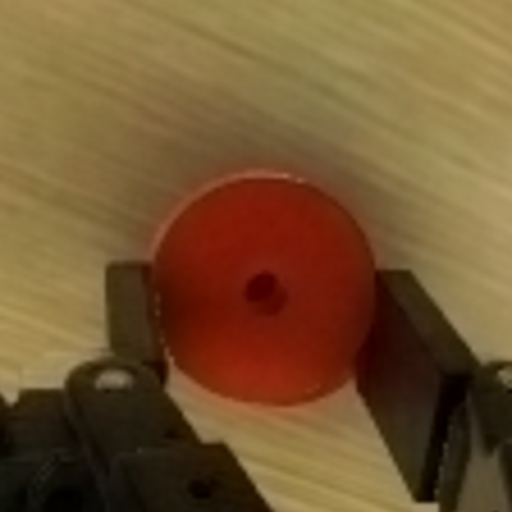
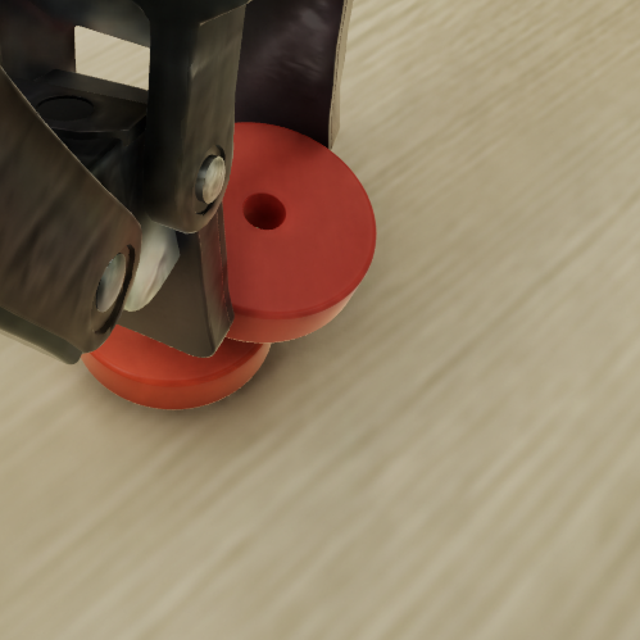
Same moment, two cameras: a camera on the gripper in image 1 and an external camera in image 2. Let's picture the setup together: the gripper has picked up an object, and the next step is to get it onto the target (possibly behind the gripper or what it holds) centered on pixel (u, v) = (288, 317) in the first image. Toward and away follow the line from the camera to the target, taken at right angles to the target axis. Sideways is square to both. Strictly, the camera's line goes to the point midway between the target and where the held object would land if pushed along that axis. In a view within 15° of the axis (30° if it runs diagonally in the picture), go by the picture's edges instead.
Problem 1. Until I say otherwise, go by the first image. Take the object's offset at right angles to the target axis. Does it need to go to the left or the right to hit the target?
right

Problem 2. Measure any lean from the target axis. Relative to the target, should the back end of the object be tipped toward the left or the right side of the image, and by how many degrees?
Toward the left side, 6 degrees

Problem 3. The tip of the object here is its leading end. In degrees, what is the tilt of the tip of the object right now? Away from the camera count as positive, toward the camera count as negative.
+8°

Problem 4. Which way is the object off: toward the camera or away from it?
Toward the camera, 12.8 mm.
